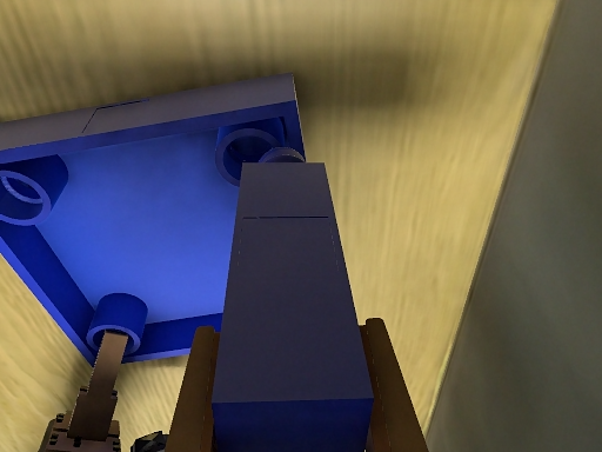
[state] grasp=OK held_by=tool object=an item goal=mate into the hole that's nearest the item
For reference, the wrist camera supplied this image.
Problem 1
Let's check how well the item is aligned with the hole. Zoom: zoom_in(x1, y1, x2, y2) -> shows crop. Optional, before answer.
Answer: zoom_in(150, 50, 480, 380)
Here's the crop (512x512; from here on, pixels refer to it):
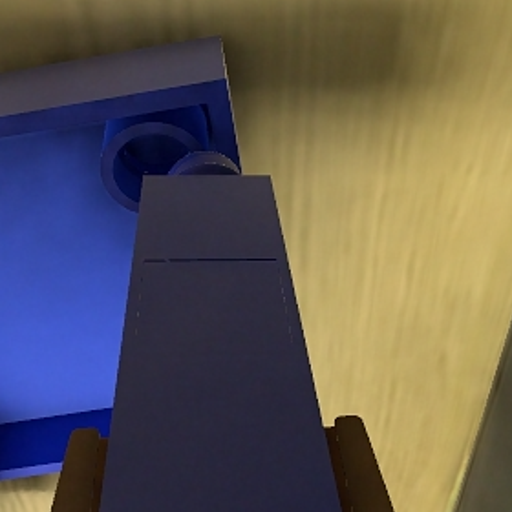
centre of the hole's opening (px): (155, 171)
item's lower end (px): (205, 183)
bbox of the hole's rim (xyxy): [113, 134, 197, 206]
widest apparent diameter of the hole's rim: 85 px
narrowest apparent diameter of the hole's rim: 71 px
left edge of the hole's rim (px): (112, 171)
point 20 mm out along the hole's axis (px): (153, 211)
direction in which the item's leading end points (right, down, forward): [-0.05, -0.55, 0.83]
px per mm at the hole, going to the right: 3.5
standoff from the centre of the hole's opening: 13.1 mm
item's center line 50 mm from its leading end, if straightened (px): (212, 308)
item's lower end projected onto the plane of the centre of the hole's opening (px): (203, 158)
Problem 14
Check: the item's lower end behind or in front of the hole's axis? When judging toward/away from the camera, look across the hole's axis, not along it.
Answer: in front
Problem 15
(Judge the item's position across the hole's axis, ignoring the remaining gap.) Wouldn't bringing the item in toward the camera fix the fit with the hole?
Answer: No
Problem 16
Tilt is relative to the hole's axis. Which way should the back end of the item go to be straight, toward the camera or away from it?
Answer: Away from the camera, by 7°.
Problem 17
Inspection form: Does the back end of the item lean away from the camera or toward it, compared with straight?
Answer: The back end leans 7° toward the camera.
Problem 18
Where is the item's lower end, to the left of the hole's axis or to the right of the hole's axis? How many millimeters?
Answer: right, 13.8 mm
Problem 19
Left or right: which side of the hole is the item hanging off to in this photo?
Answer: right
